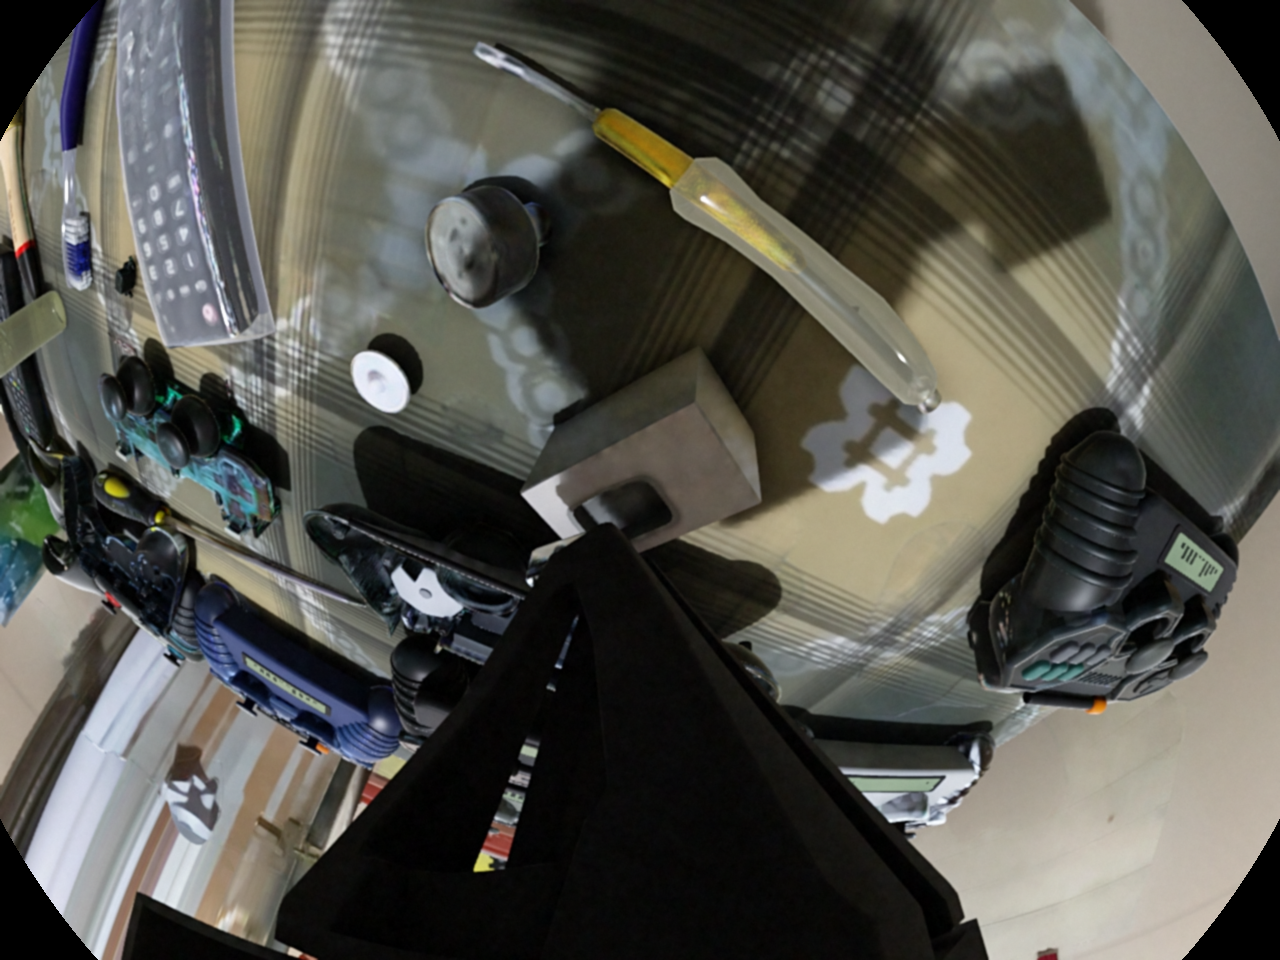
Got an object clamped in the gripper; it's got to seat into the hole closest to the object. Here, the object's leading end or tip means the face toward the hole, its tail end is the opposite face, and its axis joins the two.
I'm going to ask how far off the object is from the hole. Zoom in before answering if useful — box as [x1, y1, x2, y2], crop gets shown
[450, 360, 710, 620]
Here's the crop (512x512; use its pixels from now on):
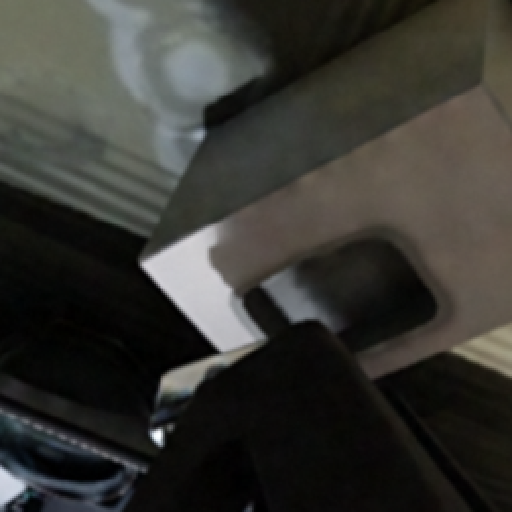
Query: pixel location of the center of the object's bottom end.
x=254, y=384
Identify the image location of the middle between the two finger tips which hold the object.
x=301, y=389
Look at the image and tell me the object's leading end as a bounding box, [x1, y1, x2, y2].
[165, 331, 347, 431]
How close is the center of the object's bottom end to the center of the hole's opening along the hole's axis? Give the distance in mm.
18.5 mm
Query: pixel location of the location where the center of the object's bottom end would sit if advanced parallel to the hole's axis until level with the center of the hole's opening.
x=290, y=272
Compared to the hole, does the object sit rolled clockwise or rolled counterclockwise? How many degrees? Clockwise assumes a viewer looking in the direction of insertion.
Clockwise, 0.4°
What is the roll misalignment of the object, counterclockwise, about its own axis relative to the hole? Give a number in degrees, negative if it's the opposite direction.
-0.4
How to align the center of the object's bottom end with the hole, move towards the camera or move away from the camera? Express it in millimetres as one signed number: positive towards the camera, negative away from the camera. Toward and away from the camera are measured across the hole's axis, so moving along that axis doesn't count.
-2.8
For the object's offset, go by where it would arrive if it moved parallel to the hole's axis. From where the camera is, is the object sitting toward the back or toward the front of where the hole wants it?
front
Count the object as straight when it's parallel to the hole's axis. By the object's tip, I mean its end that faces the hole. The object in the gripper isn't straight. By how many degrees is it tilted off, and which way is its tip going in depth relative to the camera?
6.1°, tip toward the camera
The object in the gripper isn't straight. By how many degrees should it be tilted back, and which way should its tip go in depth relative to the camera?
6.1°, tip away from the camera
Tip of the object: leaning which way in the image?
Right
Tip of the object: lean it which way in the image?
Left
